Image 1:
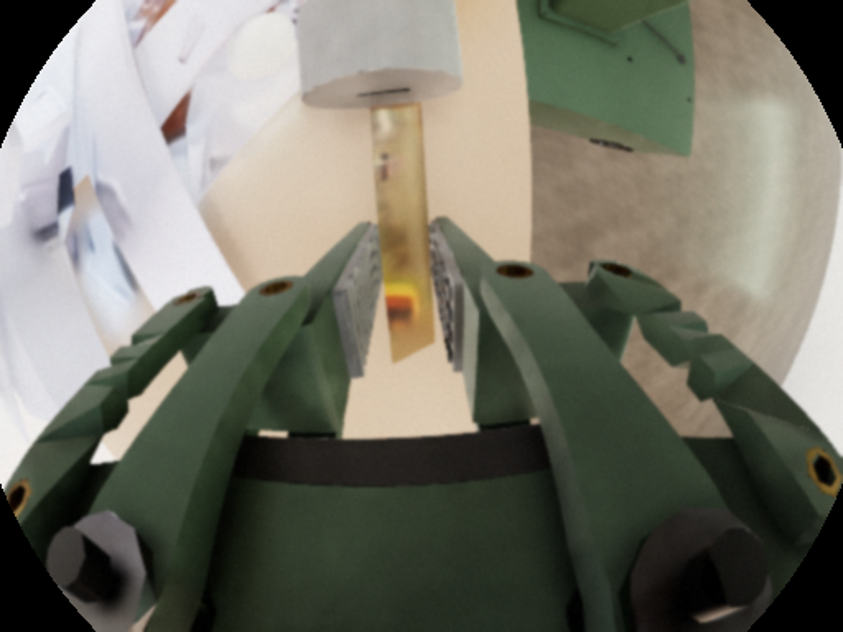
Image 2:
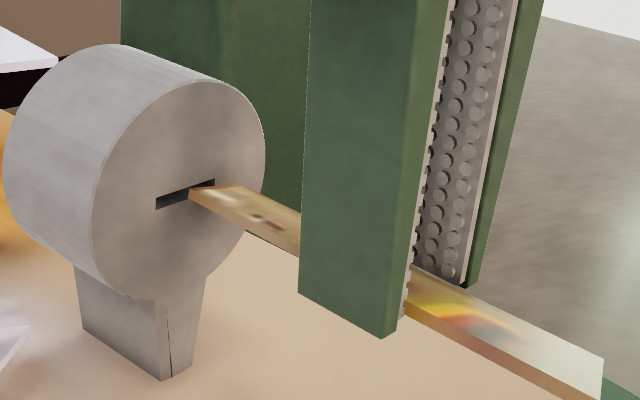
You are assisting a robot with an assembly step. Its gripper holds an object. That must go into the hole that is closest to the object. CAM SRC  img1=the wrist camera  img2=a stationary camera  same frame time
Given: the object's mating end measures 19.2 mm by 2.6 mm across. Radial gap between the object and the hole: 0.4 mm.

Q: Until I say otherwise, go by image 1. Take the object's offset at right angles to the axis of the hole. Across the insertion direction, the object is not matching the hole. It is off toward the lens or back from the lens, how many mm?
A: Toward the lens, 2.0 mm.

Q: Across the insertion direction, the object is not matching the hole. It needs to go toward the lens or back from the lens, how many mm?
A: Back from the lens, 2.0 mm.

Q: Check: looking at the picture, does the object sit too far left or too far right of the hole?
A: Too far right

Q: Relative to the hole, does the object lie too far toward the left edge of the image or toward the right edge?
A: It lies too far toward the right edge.

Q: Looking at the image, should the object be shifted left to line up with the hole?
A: Yes
